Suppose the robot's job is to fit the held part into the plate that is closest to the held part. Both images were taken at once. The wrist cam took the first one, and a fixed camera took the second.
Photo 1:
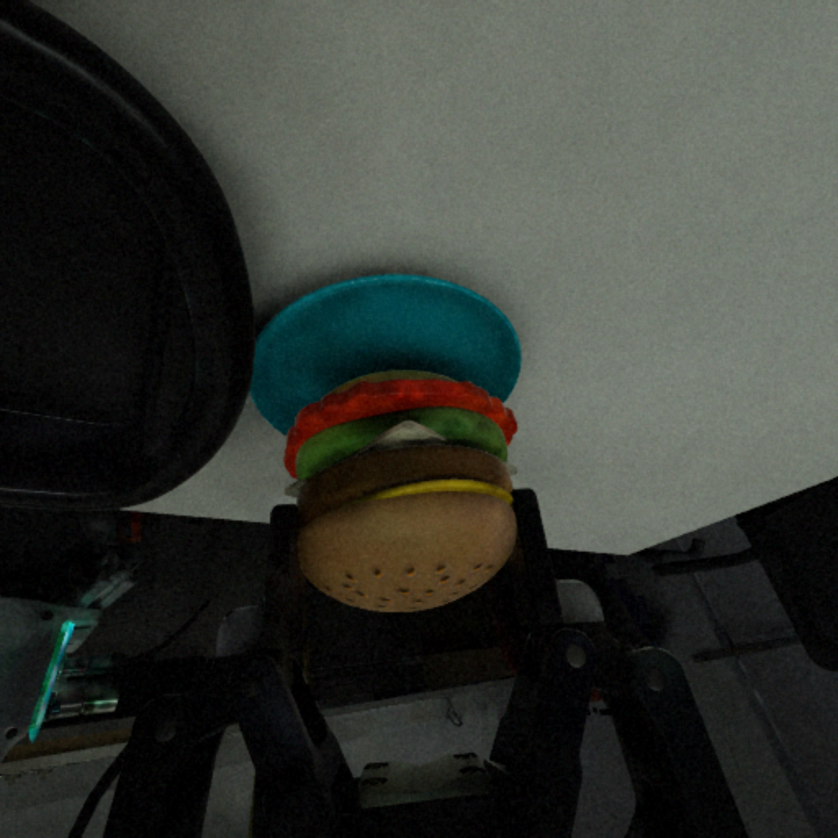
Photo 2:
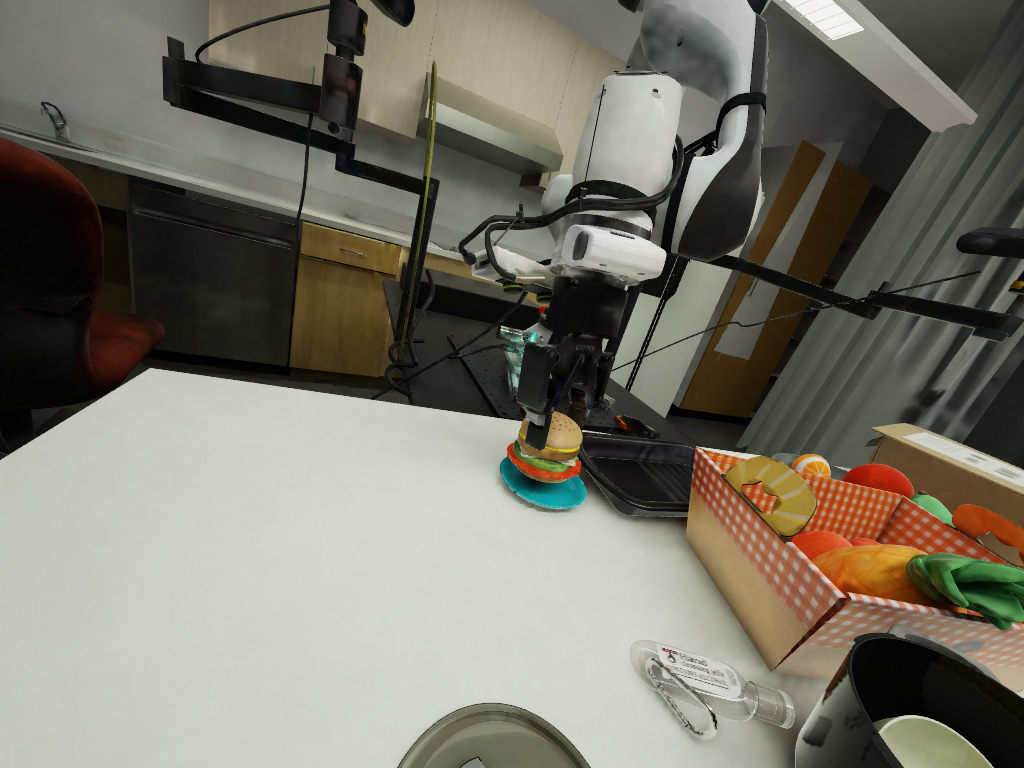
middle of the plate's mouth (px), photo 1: (389, 390)
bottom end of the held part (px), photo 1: (390, 417)
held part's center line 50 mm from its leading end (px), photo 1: (406, 553)
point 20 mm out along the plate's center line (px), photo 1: (395, 434)
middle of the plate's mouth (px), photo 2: (543, 477)
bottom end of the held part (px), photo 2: (541, 468)
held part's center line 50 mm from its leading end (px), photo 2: (552, 427)
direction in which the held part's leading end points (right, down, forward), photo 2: [-0.22, 0.94, 0.27]
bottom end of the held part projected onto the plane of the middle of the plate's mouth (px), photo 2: (539, 474)
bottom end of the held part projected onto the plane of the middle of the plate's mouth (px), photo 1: (388, 400)
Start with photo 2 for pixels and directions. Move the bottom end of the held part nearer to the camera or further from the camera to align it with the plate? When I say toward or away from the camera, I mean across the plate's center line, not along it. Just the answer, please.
nearer
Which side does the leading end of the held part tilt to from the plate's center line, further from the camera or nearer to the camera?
nearer
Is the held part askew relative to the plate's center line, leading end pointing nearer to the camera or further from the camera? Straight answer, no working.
nearer
